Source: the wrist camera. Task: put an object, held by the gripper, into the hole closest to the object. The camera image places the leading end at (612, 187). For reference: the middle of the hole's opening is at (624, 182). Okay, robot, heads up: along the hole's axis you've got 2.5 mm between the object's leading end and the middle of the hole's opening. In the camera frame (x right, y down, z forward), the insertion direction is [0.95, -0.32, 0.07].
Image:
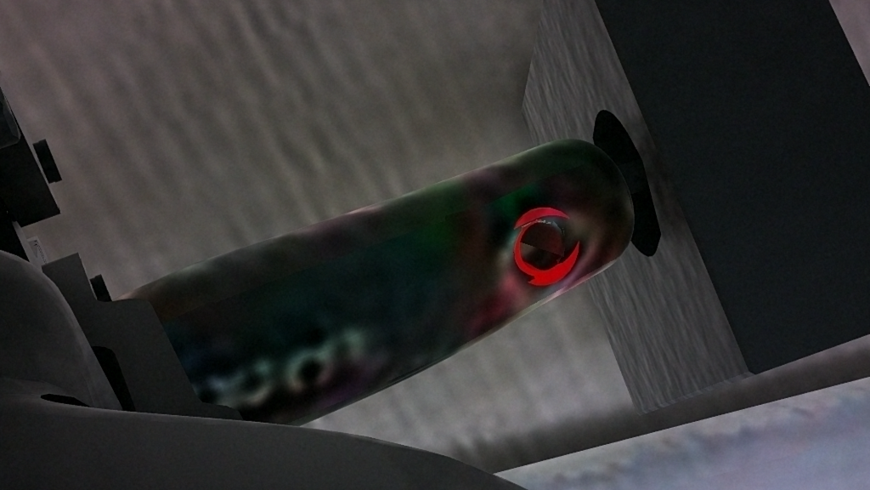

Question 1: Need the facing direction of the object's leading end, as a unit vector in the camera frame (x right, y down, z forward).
[0.89, -0.40, 0.22]
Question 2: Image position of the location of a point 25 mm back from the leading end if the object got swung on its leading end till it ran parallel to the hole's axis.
(483, 231)
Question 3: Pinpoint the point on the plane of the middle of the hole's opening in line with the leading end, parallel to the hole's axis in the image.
(625, 183)
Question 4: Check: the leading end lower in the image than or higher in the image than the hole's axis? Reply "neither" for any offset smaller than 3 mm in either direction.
neither
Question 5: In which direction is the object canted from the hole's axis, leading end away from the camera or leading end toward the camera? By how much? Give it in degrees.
9° away
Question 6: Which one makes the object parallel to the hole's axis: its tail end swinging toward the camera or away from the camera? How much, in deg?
9° away
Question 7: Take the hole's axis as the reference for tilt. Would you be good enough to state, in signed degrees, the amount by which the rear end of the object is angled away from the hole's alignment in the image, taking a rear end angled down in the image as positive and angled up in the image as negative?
+6°
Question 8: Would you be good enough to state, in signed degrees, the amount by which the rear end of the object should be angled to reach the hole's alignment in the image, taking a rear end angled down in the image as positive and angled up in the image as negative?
-6°
